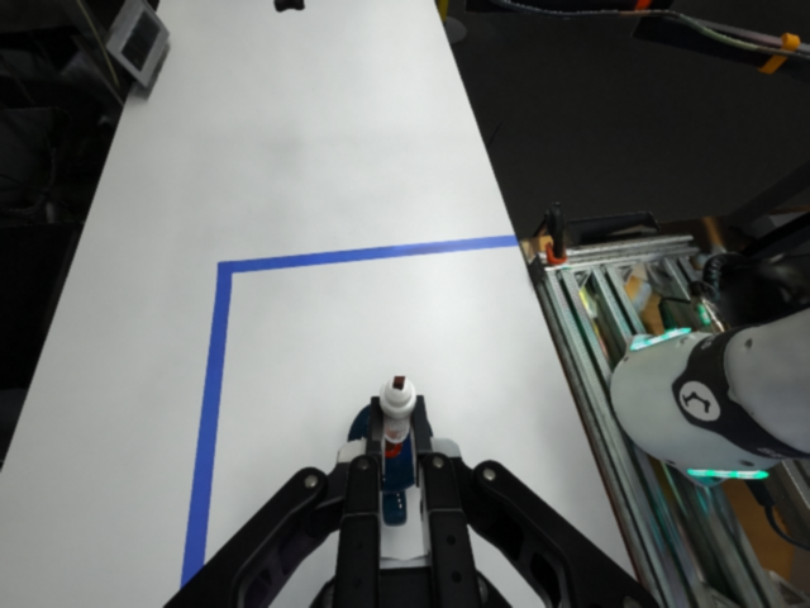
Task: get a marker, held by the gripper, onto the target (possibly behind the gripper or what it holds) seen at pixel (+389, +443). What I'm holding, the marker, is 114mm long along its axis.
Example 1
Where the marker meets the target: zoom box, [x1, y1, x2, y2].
[330, 350, 460, 480]
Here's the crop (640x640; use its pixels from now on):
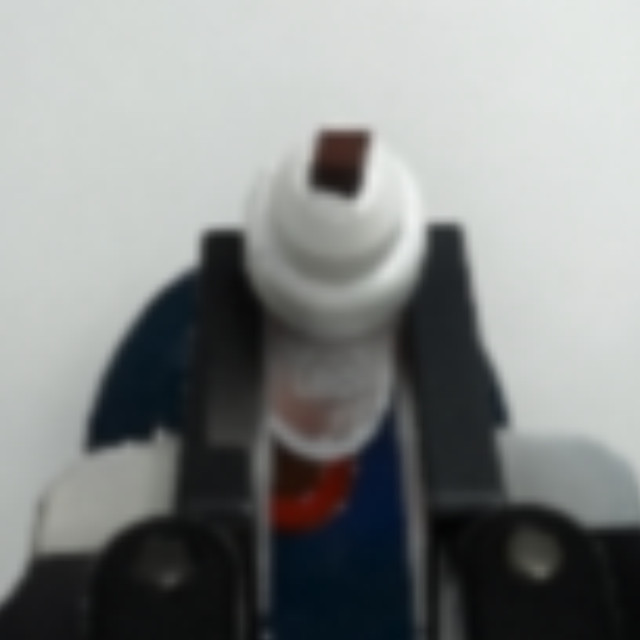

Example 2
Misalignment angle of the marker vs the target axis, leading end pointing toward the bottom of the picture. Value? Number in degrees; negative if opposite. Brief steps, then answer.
Leading end at [325, 392]
50 mm back along its center line: [330, 316]
If it were straight, that would be at [326, 377]
The difference has a component of 60.9 px toward the top of the picture
At about 9.15 px/mm, that's 60.9 / 9.15 = 6.7 mm
Its back end leans asin(6.7 / 50) = 8° that way, so its leading end points toward the bottom of the picture
Final answer: 8

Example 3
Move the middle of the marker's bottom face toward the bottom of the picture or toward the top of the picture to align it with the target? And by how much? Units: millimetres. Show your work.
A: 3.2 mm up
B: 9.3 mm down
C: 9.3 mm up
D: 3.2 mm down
Leading end at [325, 392], target at [291, 462]
Gap along the axis ≈ 4.0 mm
Pushed straight on, it lands at [325, 393]
Its miss has a component of 69.0 px toward the top of the picture
Scale that way ≈ 7.41 px/mm
Offset = 69.0 / 7.41 = 9.3 mm
Final answer: B

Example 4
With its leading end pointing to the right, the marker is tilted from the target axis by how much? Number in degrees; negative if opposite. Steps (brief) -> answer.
Leading end at [325, 392]
50 mm back along its center line: [330, 316]
If it were straight, that would be at [326, 377]
The difference has a component of 3.3 px to the right
At about 8.67 px/mm, that's 3.3 / 8.67 = 0.4 mm
Its back end leans asin(0.4 / 50) = 0° that way
Final answer: 0
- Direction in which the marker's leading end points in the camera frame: [-0.04, 0.52, 0.85]
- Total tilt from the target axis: 8°
